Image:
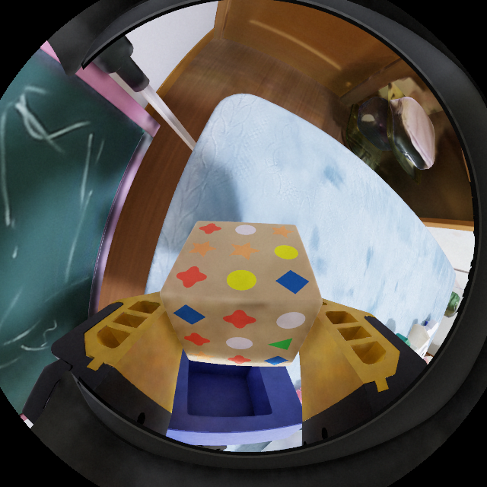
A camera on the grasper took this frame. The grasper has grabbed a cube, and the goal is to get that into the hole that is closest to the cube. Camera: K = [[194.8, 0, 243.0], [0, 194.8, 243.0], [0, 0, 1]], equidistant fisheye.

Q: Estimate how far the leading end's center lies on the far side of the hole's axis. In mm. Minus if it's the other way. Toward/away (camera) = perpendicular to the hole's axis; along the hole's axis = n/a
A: 5.6
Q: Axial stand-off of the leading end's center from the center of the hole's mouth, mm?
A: 56.8 mm
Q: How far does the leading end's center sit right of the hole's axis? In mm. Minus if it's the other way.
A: -6.1
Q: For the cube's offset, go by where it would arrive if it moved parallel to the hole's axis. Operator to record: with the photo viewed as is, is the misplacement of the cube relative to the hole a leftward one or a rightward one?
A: Leftward
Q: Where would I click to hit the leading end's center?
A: (242, 325)
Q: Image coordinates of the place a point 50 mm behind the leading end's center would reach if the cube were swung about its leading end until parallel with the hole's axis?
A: (268, 250)
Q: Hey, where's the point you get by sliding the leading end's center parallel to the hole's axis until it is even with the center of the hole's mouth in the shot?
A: (222, 375)
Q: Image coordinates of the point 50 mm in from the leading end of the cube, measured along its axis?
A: (243, 261)
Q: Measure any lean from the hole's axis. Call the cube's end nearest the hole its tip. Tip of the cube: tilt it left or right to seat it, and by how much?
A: Left by 10°
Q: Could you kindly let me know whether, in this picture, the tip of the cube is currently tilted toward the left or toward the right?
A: The tip is tilted toward the right.
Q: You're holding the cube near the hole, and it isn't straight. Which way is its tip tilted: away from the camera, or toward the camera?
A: away
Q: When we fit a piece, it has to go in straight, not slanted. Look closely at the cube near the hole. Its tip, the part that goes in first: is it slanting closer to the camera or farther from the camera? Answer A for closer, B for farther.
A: B
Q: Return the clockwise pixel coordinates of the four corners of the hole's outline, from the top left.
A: (189, 350), (256, 356), (273, 414), (187, 414)
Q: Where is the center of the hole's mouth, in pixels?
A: (227, 382)
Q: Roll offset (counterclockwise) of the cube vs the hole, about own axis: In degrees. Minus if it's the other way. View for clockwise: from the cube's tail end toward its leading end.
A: -10
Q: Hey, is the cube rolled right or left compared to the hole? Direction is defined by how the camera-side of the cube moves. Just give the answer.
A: Left
